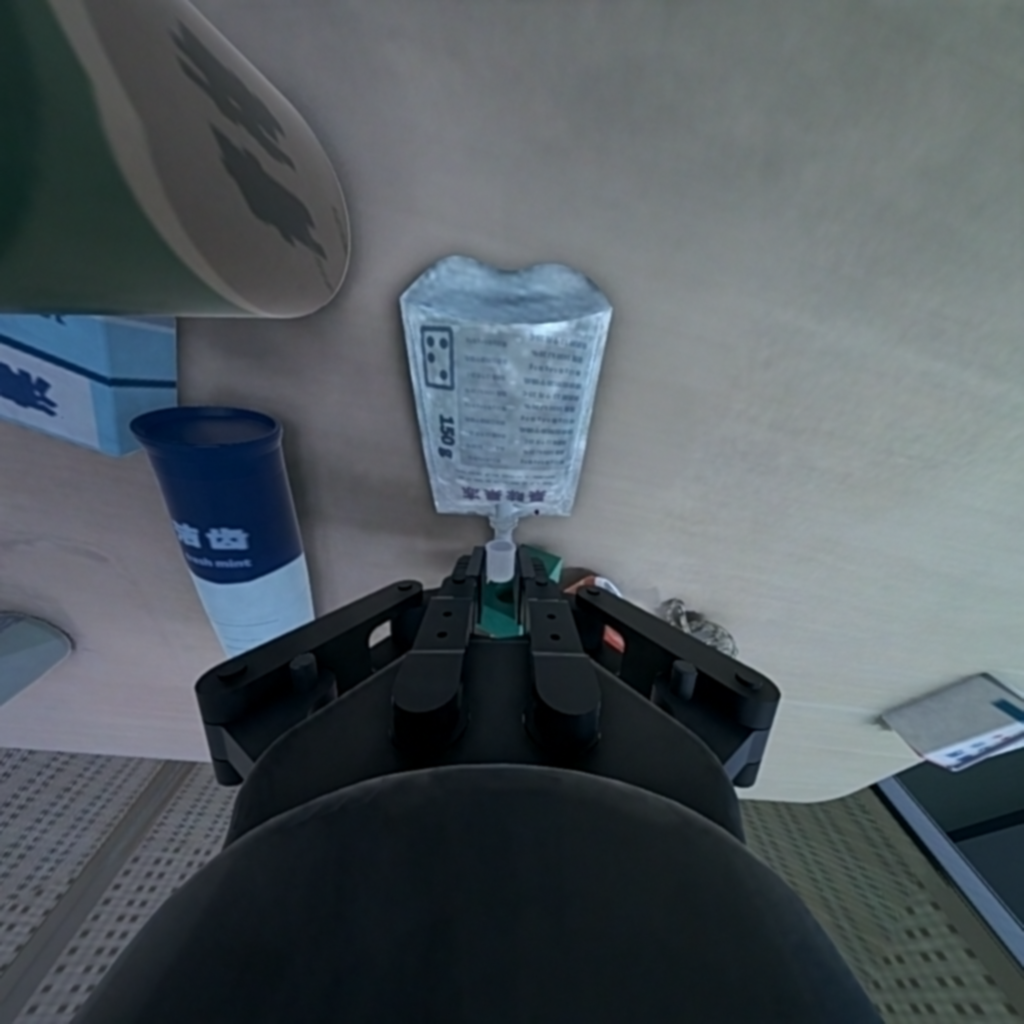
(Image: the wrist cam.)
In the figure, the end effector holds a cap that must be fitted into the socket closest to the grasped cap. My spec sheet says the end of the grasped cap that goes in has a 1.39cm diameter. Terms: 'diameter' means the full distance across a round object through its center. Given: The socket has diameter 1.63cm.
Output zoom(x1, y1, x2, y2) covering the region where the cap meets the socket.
zoom(430, 530, 540, 640)
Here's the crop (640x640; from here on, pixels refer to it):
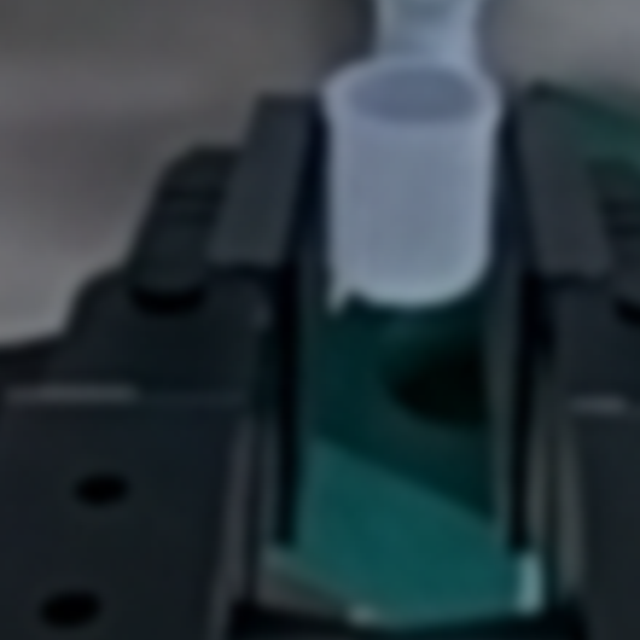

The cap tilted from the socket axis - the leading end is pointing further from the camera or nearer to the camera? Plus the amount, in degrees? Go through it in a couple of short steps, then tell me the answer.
If it were straight, the cap would be seen about 46° from end-on
It's seen about 59° from end-on
Its rear end leans 59 - 46 = 13° further from the camera, so its leading end points nearer to the camera
Answer: 13° nearer
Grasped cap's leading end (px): [406, 269]
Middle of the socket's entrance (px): [463, 358]
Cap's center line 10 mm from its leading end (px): [409, 167]
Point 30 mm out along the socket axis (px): [477, 100]
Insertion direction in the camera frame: [-0.04, 0.85, 0.53]
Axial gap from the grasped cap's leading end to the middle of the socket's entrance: 11.0 mm
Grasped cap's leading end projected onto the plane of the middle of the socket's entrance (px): [403, 358]
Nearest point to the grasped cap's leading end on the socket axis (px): [468, 269]
